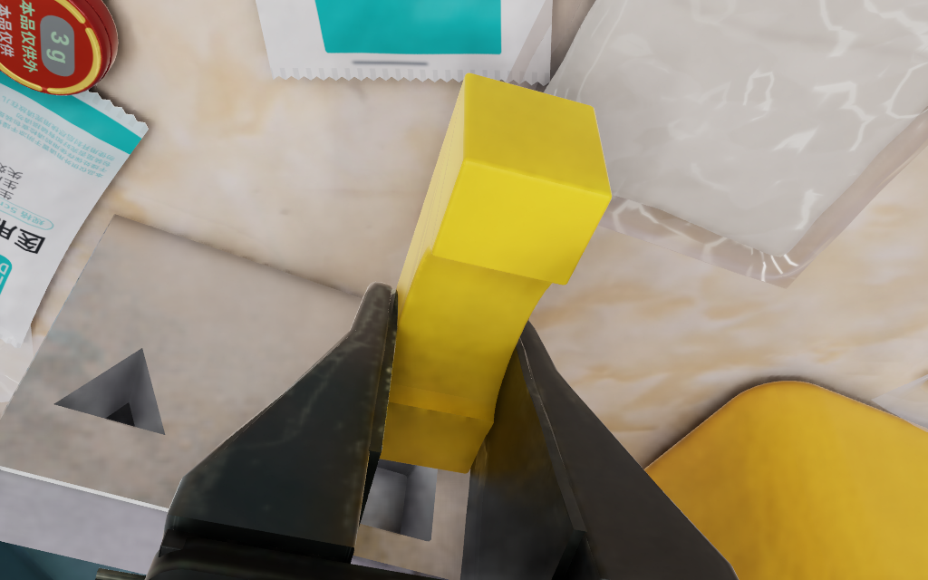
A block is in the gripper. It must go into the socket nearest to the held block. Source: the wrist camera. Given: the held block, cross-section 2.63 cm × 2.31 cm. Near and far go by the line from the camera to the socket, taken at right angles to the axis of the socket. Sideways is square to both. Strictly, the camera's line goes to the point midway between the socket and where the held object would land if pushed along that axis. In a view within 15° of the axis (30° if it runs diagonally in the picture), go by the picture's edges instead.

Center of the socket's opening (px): (384, 469)
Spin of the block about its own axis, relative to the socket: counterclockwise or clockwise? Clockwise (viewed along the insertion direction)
Counterclockwise
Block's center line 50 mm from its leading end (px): (485, 251)
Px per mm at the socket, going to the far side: 3.6
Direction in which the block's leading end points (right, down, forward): [-0.28, 0.69, 0.66]
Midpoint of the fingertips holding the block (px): (432, 357)
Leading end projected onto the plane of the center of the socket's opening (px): (386, 460)
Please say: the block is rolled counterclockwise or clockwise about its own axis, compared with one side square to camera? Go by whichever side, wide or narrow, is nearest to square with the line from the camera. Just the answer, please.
Counterclockwise
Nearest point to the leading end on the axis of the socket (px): (416, 425)
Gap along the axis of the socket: 20 mm
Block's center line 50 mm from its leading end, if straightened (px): (522, 271)
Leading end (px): (418, 416)
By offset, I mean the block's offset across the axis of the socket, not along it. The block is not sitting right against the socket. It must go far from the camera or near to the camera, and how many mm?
Near to the camera, by 2 mm.
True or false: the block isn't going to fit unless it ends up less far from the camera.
True
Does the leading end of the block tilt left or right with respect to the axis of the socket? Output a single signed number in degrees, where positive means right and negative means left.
8
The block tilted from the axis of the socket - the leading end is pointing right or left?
Right
